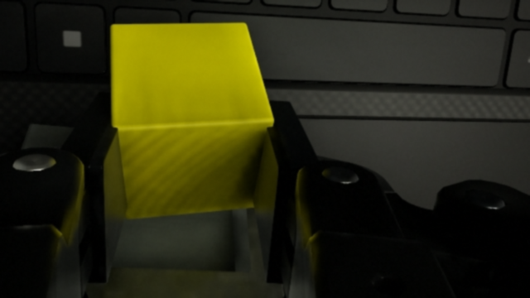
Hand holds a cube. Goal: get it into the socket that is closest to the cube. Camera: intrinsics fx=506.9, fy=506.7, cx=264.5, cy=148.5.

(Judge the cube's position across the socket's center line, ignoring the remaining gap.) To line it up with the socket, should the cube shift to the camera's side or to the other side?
the camera's side

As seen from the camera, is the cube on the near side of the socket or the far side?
far

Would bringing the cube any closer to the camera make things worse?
No

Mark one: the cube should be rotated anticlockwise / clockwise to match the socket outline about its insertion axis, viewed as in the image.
clockwise

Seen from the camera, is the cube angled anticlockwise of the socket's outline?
Yes

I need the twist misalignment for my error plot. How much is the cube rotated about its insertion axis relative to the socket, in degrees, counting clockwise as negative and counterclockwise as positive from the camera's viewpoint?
7.3°

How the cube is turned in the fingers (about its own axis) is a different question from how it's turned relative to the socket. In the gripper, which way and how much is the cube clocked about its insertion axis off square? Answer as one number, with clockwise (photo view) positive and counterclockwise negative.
-8.4°

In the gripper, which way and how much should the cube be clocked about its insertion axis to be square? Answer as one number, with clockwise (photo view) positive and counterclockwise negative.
8.4°

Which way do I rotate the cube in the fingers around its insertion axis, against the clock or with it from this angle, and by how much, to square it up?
With the clock, 8.4°

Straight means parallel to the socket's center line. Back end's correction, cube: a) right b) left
a

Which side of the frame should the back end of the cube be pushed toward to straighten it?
Right

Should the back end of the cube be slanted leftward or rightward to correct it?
It should be slanted rightward.

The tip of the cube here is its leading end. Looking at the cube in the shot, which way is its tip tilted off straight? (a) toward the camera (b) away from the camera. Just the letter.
b

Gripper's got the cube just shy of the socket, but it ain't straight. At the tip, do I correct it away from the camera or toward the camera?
Toward

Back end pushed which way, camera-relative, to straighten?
Away from the camera.
